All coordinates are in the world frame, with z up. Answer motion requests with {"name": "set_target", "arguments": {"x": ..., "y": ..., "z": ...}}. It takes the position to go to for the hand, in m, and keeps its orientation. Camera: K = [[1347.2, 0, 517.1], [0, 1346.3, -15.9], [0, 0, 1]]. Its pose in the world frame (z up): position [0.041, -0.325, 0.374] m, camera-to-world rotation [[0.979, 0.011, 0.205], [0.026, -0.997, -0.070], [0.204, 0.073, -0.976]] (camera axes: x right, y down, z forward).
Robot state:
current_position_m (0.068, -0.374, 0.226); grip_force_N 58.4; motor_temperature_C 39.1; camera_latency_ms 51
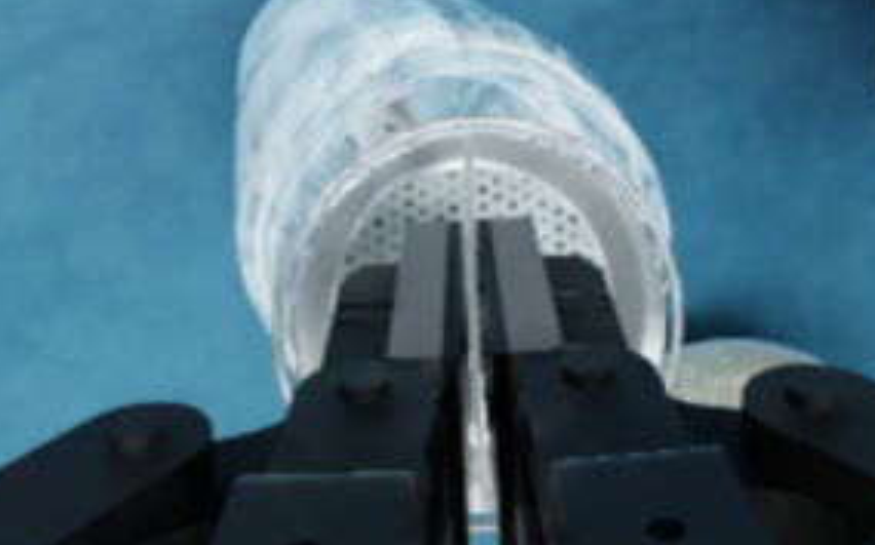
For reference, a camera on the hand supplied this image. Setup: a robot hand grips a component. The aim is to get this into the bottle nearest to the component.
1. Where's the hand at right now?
(0.068, -0.374, 0.226)

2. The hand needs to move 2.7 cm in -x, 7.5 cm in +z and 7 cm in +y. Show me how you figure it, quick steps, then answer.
Now at (0.068, -0.374, 0.226)
Move by (-0.027, 0.070, 0.075)
x: 0.068 - 0.027 = 0.041
y: -0.374 + 0.070 = -0.304
z: 0.226 + 0.075 = 0.301
Answer: {"name": "set_target", "arguments": {"x": 0.041, "y": -0.304, "z": 0.301}}

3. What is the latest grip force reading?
58.4 N
